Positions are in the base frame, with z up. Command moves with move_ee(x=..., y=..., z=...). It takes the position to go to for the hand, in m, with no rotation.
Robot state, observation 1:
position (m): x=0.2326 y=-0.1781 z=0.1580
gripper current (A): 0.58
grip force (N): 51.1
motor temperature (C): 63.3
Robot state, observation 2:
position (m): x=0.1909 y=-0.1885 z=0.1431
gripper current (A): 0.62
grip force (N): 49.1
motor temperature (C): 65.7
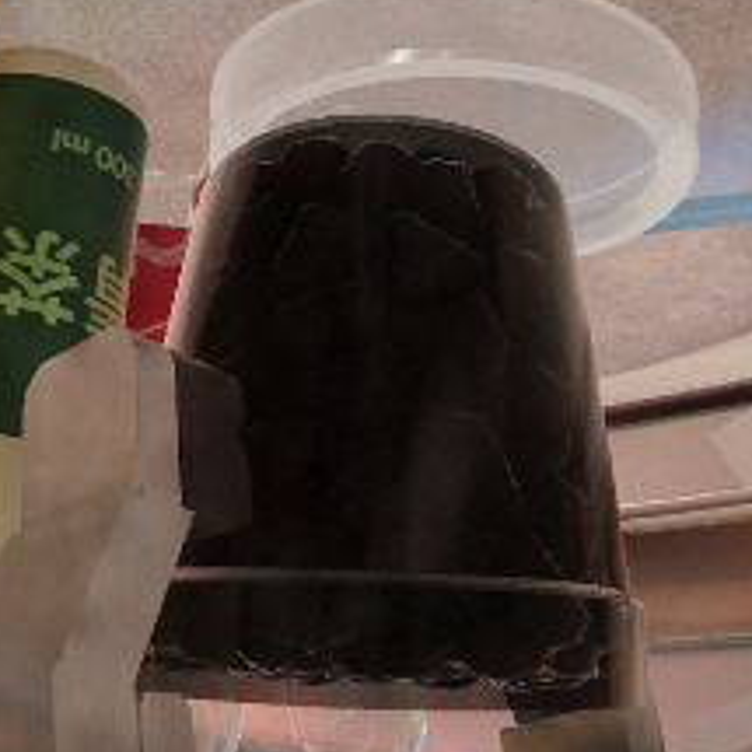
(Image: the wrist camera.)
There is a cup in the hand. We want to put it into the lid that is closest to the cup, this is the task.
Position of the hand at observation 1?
x=0.2326 y=-0.1781 z=0.1580

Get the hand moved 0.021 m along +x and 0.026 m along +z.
move_ee(x=0.2119, y=-0.1885, z=0.1691)

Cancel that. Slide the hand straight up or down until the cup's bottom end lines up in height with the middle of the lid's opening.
move_ee(x=0.1909, y=-0.1885, z=0.1394)
